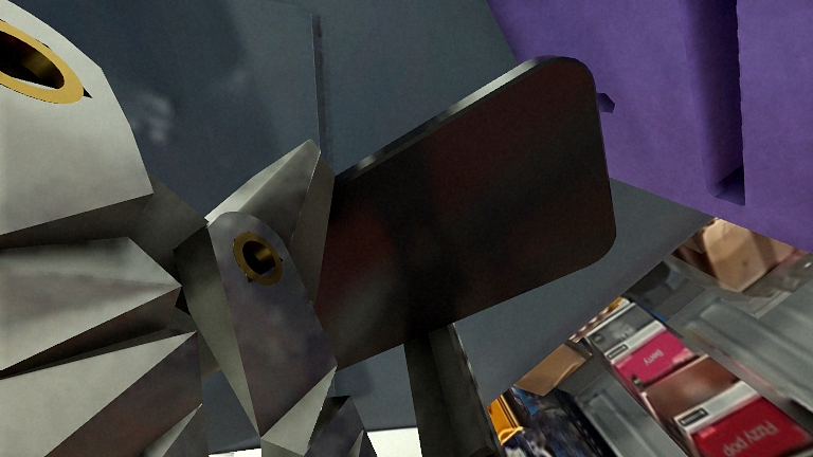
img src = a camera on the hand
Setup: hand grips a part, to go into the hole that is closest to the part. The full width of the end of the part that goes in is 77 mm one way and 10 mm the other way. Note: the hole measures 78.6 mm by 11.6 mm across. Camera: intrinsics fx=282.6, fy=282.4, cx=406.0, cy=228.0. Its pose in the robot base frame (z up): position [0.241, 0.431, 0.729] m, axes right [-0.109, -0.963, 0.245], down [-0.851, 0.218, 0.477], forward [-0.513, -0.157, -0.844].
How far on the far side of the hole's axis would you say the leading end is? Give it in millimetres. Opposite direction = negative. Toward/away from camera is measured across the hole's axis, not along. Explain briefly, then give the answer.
Leading end at (600, 165), hole at (717, 116)
Gap along the axis ≈ 31.9 mm
Pushed straight in, it lands at (691, 89)
Its miss has a component of 9.4 px towards the camera
Scale that way ≈ 2.93 px/mm
Offset = 9.4 / 2.93 = 3.2 mm
Final answer: -3.2

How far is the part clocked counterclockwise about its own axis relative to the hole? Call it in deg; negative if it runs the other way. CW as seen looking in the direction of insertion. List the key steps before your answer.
Across its leading end, its midline runs from (584, 61) to (610, 235)
Matched to the hole, that would run from (585, 62) to (609, 234)
So it's rolled about 1° counterclockwise
Final answer: 1

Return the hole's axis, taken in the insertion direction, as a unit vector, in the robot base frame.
[0.57, -0.82, 0.00]

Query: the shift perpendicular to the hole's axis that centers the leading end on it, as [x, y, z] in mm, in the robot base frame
[-7.6, -5.2, 5.8]

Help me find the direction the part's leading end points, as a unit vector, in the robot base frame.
[0.40, -0.90, 0.18]

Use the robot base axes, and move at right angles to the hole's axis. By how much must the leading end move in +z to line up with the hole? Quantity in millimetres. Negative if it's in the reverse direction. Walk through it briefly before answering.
Move down in the image ≈ 10.4 mm, along [-0.54, -0.37, 0.76]
Move away from the camera ≈ 3.2 mm, along [-0.62, -0.43, -0.65]
z: 10.4 × 0.76 + 3.2 × -0.65 = 5.8 mm
Final answer: 5.8
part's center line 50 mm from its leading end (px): (454, 236)
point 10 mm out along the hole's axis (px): (686, 140)
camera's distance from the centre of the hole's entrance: 12.7 cm
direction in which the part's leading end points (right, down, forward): [0.87, -0.45, -0.21]
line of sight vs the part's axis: 67°
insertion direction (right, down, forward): [0.73, -0.66, -0.16]
